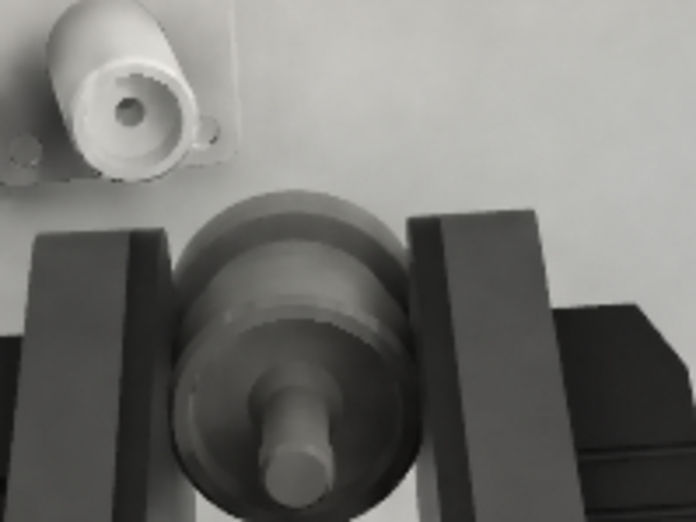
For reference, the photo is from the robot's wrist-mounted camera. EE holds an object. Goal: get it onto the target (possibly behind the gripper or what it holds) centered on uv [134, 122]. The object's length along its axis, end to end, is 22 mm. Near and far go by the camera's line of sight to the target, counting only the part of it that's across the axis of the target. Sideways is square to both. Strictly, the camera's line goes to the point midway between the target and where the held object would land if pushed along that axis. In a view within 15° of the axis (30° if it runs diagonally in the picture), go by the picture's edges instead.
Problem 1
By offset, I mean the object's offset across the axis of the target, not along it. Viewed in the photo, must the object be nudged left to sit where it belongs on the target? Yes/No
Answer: Yes
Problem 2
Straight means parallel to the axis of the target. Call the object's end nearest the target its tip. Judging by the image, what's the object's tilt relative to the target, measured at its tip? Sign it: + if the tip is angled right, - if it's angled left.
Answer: 10°
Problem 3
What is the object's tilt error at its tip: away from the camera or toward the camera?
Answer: The tip is off by 4° away from the camera.
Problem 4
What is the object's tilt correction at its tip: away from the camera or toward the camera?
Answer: The tip needs 4° toward the camera.
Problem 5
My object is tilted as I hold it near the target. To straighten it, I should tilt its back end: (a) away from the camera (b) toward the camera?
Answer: a
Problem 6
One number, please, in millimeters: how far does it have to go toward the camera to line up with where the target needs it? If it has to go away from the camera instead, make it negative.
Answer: +7.1 mm
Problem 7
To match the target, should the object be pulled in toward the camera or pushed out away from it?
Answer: Pulled in
